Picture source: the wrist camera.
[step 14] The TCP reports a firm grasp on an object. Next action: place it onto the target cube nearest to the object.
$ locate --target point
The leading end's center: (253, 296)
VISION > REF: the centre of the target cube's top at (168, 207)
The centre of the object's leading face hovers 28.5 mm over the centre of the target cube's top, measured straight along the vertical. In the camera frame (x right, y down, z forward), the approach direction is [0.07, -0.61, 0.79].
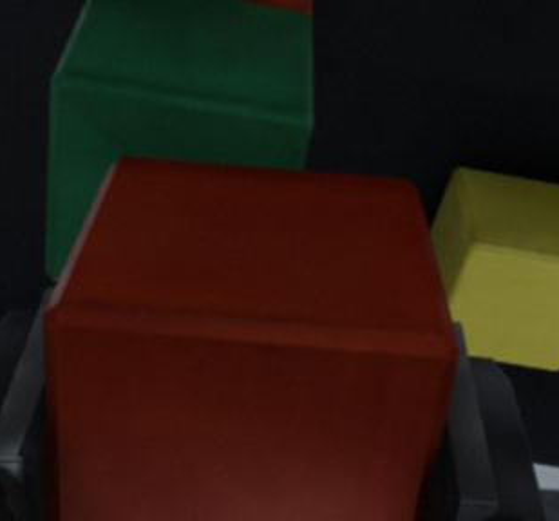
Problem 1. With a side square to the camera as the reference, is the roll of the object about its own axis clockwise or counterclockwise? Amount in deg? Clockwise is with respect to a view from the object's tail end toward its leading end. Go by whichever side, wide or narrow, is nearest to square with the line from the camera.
clockwise, 0.7°
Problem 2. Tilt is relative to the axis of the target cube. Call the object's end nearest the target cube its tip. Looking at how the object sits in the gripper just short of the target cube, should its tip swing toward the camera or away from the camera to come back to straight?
Its tip should swing 9.3° toward the camera.
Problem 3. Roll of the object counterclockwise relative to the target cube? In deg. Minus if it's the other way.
5.1
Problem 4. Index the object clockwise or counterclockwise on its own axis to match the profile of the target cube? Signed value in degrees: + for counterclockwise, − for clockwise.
-5.1
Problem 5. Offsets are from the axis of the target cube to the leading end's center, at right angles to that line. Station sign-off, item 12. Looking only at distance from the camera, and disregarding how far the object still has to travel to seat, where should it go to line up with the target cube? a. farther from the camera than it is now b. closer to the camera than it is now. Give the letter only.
a
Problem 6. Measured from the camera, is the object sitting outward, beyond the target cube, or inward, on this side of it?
Inward
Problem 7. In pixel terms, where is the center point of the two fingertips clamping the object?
(250, 334)
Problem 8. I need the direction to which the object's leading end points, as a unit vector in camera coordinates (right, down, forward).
[0.06, -0.47, 0.88]
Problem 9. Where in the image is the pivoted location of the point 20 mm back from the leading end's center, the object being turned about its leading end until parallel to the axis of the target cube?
(247, 377)
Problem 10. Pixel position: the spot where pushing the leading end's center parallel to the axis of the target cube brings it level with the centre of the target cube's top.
(260, 204)
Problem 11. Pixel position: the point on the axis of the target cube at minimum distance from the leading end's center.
(149, 299)
